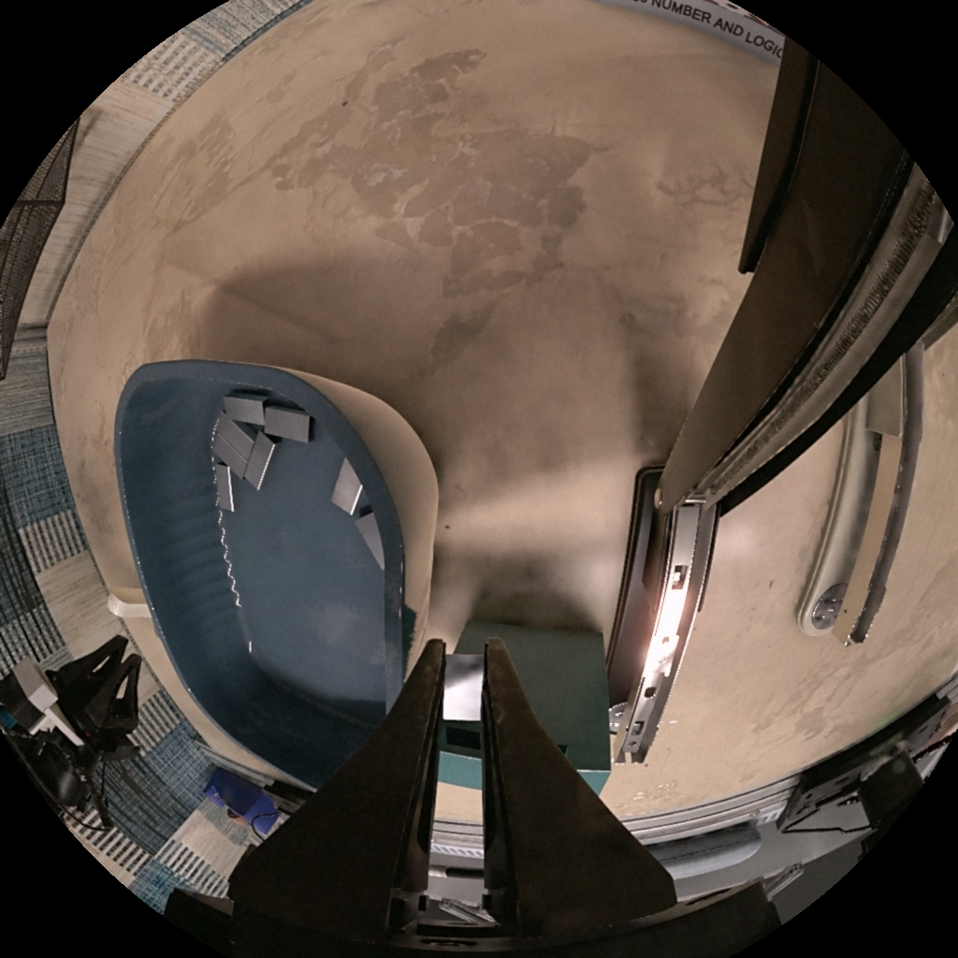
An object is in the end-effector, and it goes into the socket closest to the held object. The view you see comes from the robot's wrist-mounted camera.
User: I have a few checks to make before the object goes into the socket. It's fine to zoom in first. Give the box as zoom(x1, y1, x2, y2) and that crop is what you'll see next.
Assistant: zoom(400, 630, 540, 770)
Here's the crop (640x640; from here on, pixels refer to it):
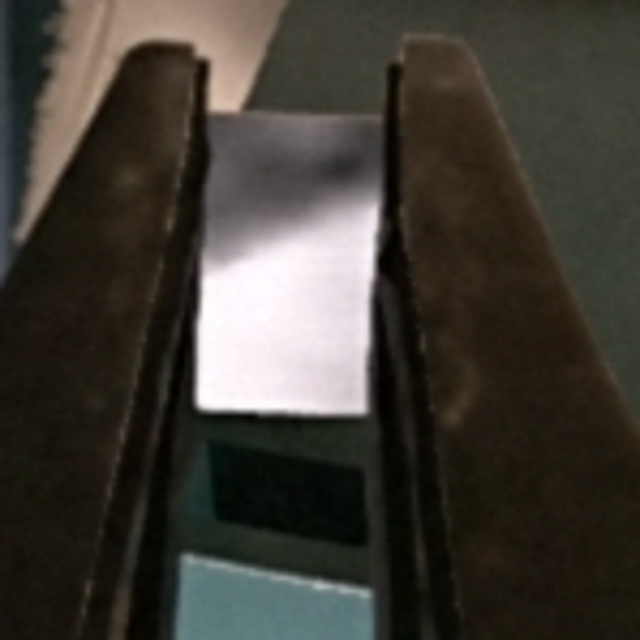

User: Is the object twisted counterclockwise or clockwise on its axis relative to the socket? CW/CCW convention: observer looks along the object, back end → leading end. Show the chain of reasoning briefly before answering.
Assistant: Across its leading end, its midline runs from (193, 376) to (383, 382)
Matched to the socket, that would run from (197, 361) to (381, 398)
So it's rolled about 14° counterclockwise
Answer: Counterclockwise

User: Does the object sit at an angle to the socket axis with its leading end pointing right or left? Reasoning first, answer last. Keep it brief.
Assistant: Leading end at (288, 380)
20 mm back along its center line: (298, 168)
If it were straight, that would be at (279, 186)
The difference has a component of 19.9 px right
At about 16.26 px/mm, that's 19.9 / 16.26 = 1.2 mm
Its back end leans asin(1.2 / 20) = 3° that way, so its leading end points left
Answer: Left

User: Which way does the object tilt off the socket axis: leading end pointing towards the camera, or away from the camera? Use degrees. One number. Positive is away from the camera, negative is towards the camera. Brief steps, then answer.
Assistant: Leading end at (288, 380)
20 mm back along its center line: (298, 168)
If it were straight, that would be at (279, 186)
The difference has a component of 18.7 px away from the camera
At about 10.9 px/mm, that's 18.7 / 10.9 = 1.7 mm
Its back end leans asin(1.7 / 20) = 5° that way, so its leading end points towards the camera
Answer: -5

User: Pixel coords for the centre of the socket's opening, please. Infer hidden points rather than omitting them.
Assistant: (285, 493)

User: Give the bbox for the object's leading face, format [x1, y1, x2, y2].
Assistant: [191, 346, 384, 413]

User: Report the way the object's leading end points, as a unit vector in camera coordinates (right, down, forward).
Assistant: [-0.05, 0.98, 0.18]

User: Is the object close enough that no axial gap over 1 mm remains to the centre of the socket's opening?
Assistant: No

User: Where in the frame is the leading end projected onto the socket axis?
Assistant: (278, 381)

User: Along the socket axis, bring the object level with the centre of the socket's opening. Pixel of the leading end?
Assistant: (294, 492)
